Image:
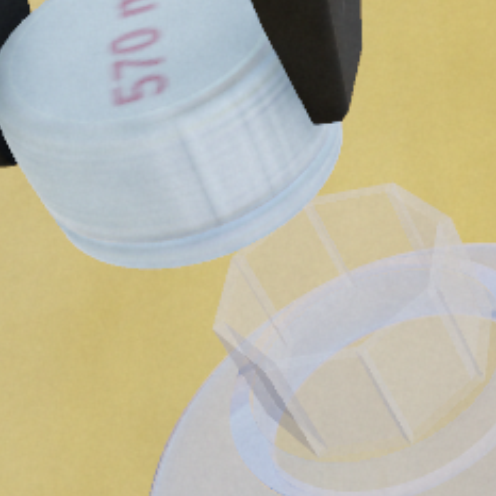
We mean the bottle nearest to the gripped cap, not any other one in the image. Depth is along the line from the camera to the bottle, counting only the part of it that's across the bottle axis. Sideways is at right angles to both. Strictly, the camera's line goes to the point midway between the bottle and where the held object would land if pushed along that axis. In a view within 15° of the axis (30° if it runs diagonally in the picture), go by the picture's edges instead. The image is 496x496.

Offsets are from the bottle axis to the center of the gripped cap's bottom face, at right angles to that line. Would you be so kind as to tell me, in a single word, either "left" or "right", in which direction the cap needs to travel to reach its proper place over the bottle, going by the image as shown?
right

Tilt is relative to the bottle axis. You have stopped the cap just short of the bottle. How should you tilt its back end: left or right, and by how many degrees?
Left, 5°

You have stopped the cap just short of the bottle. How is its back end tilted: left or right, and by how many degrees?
Right, 5°

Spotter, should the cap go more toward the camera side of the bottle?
Yes
